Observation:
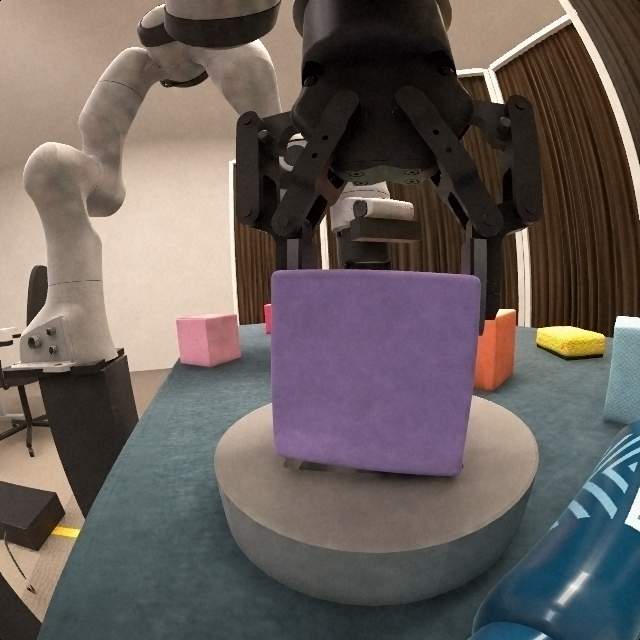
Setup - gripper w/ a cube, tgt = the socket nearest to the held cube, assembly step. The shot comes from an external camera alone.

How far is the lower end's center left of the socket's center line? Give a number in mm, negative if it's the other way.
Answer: 0
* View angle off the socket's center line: 63°
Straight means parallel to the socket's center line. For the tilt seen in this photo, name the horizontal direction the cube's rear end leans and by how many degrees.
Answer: Right, 4°
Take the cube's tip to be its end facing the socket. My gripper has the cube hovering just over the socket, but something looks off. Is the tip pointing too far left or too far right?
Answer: Too far left.
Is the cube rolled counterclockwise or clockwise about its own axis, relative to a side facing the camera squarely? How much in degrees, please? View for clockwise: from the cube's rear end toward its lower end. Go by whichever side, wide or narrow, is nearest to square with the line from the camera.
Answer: Clockwise, 5°
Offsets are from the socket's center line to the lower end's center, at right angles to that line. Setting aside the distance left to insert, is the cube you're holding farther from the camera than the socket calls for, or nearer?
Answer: Nearer
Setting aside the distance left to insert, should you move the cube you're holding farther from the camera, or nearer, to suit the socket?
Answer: Farther
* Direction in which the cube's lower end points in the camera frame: [-0.01, 0.99, 0.10]
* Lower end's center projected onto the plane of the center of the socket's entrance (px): [376, 438]
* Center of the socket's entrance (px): [376, 431]
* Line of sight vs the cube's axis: 64°
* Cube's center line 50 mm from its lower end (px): [381, 322]
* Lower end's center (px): [376, 431]
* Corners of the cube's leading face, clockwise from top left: [323, 399], [444, 408], [460, 478], [274, 457]
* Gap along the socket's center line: 4 mm
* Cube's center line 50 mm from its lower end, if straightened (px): [374, 322]
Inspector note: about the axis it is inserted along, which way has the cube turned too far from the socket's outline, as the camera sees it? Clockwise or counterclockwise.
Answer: clockwise
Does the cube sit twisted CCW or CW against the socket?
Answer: It sits twisted 4° CW.
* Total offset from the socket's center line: 7 mm
